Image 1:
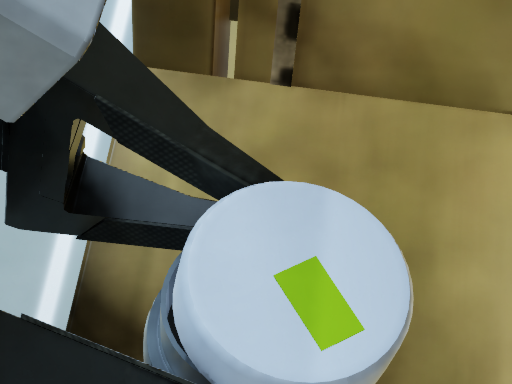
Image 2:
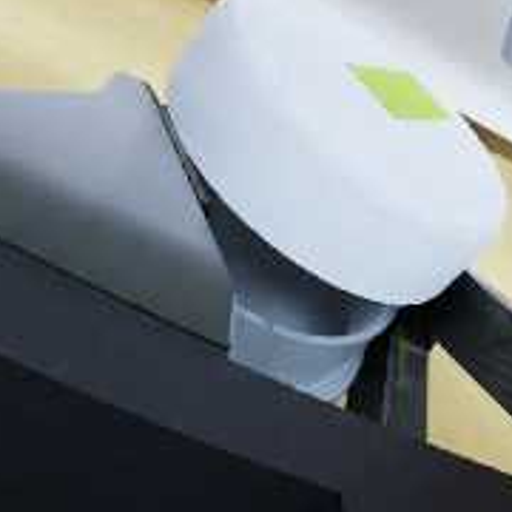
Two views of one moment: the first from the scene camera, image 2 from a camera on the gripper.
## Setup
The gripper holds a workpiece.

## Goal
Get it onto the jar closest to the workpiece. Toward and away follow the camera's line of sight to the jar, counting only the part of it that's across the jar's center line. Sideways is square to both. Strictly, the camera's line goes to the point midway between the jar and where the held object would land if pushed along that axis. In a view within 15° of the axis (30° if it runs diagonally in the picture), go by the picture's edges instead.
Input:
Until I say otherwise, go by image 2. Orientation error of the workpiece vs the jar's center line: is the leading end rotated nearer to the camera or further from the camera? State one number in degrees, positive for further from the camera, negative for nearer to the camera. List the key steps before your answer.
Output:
Leading end at (312, 171)
10 mm back along its center line: (358, 117)
If it were straight, that would be at (356, 121)
The difference has a component of 5.1 px further from the camera
At about 3.67 px/mm, that's 5.1 / 3.67 = 1.4 mm
Its top leans asin(1.4 / 10) = 8° that way, so its leading end points nearer to the camera
=> -8
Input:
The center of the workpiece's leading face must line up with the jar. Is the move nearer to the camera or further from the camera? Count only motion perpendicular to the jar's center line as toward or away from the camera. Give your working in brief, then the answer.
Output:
Image 2: leading end at (312, 171), jar at (280, 208)
Image 1: leading end at (286, 309), jar at (259, 303)
Let g be the gap along the axis, d the offset away from image 2's camera, and s the offset to the right in image 2
s ≈ -0.1 mm
In image 2 it looks 6.5 mm out along the axis: 0.81 g + 0.59 d = 6.5
In image 1 it looks 5.4 mm across the axis (right is positive): 0.87 d - 0.5 s = 5.4
Solving: g = 3.5 mm, d = 6.1 mm
=> Nearer
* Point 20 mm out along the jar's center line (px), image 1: (265, 249)
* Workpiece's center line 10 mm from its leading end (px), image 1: (295, 287)
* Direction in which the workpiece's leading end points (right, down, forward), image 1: [-0.17, 0.52, 0.83]
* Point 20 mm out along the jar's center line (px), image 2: (372, 104)
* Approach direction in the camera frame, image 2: [-0.55, 0.64, 0.54]
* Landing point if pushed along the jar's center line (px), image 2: (297, 187)
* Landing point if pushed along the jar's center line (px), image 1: (284, 318)
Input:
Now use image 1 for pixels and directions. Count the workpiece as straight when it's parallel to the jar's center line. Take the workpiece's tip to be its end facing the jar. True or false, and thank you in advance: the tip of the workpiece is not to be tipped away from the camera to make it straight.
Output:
True
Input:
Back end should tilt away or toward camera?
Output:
away
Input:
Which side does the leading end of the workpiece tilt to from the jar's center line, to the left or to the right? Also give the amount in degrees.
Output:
Left, 7°
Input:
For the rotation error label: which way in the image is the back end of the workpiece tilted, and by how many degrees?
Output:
Right, 7°
